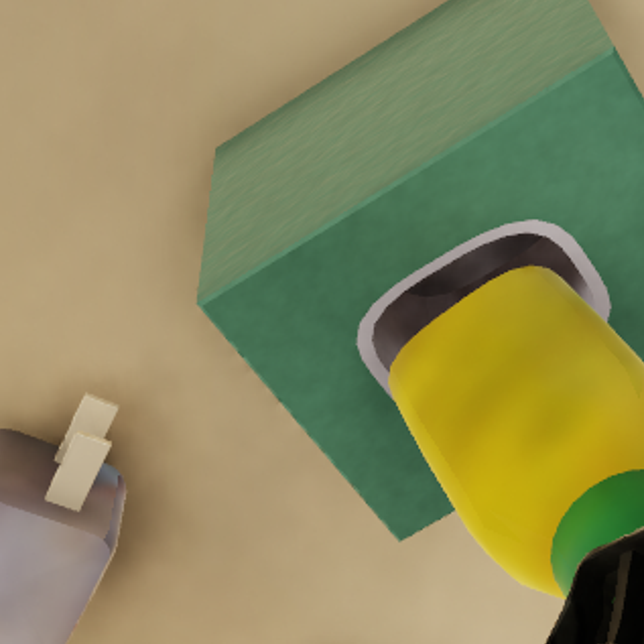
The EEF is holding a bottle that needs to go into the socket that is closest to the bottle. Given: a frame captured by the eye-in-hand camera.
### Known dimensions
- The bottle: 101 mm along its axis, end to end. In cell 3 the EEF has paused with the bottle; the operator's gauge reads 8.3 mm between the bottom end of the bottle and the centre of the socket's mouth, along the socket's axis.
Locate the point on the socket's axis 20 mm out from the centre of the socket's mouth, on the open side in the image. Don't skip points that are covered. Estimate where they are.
[500, 395]

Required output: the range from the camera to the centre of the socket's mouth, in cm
21.2 cm

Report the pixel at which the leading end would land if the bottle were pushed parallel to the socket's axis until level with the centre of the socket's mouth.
[481, 324]

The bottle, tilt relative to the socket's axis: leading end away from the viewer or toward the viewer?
Away

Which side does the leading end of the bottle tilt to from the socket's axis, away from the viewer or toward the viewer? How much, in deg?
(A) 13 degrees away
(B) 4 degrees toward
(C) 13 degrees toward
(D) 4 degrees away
D

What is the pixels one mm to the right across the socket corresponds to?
6.9

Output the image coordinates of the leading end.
[487, 352]

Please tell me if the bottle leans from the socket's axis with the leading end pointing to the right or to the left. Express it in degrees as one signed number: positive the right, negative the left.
-11

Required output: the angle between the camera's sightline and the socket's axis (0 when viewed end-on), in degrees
29

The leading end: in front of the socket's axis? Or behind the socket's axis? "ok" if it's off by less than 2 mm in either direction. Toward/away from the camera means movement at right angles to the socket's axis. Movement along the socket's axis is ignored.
ok

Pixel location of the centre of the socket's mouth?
[484, 324]
